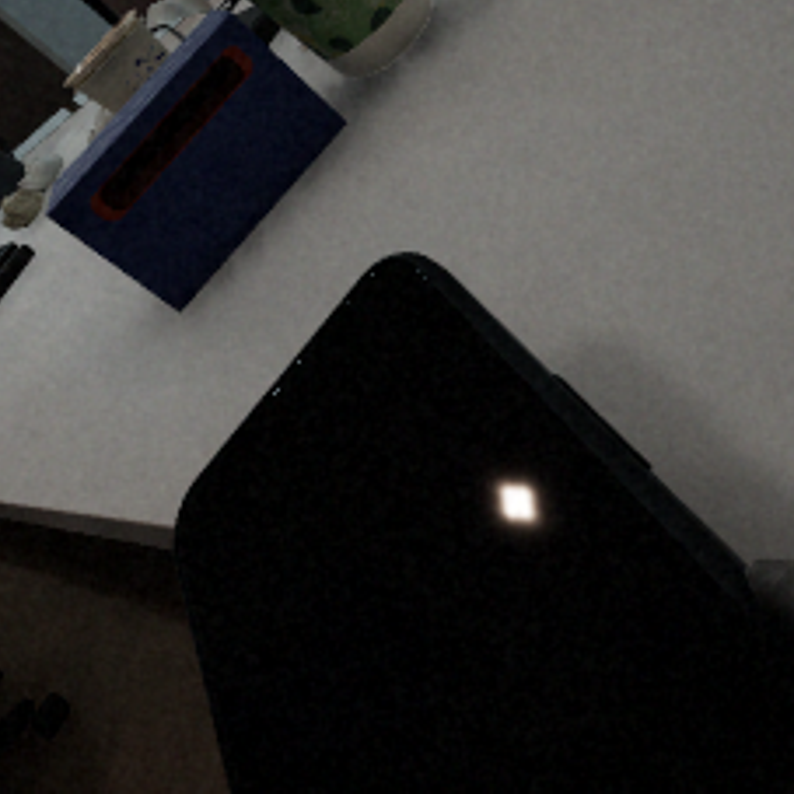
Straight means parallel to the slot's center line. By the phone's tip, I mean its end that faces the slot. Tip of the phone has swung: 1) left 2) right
1

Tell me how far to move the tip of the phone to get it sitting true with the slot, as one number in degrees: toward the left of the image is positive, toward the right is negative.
-7°

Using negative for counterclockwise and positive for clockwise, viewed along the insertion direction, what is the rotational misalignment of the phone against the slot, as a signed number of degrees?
-6°

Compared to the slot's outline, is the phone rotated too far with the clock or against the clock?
against

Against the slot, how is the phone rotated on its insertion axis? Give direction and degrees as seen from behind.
Anticlockwise 6°

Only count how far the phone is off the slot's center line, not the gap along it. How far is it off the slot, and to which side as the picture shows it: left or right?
7.5 mm to the right

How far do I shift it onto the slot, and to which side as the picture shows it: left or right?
7.5 mm to the left

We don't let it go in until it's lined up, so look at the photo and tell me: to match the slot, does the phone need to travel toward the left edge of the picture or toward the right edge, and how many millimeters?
Toward the left edge, 7.5 mm

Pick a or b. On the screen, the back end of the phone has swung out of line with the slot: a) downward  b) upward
a

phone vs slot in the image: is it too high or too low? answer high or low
low

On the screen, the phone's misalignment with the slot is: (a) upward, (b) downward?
(b) downward
